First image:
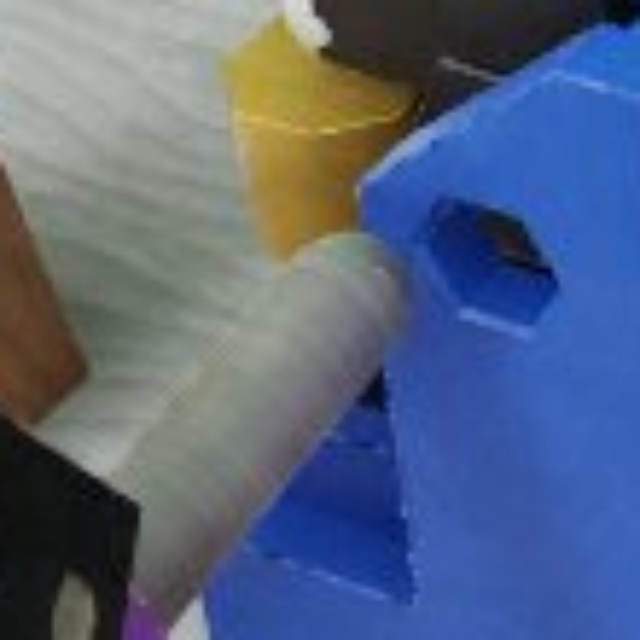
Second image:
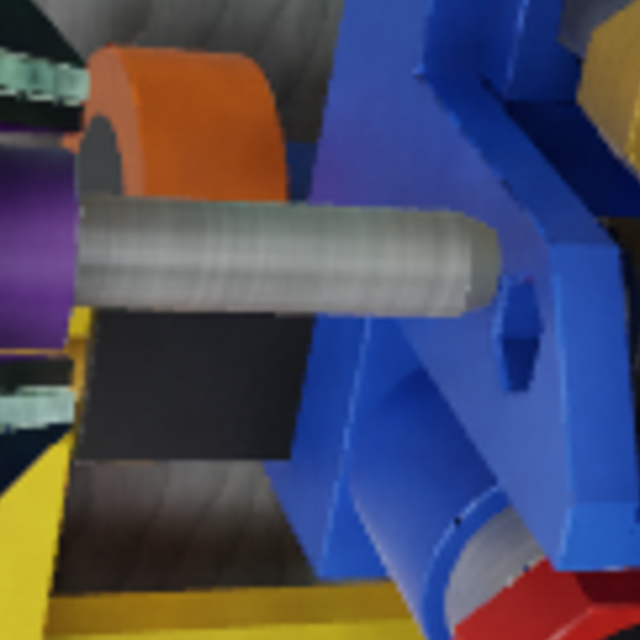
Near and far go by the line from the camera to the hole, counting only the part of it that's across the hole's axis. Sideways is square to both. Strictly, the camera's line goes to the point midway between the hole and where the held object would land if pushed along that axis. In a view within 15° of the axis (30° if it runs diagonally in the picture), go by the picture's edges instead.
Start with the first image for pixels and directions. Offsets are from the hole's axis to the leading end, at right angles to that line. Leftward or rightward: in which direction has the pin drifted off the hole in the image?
Leftward

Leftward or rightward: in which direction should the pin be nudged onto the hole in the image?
Rightward

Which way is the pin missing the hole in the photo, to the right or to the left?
It's missing it to the left.

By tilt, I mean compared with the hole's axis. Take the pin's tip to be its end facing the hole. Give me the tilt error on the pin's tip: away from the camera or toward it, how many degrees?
Toward the camera, 2°

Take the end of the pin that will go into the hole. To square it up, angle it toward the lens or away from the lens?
Away from the lens

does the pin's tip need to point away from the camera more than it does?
yes

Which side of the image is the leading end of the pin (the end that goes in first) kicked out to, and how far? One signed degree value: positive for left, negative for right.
4°
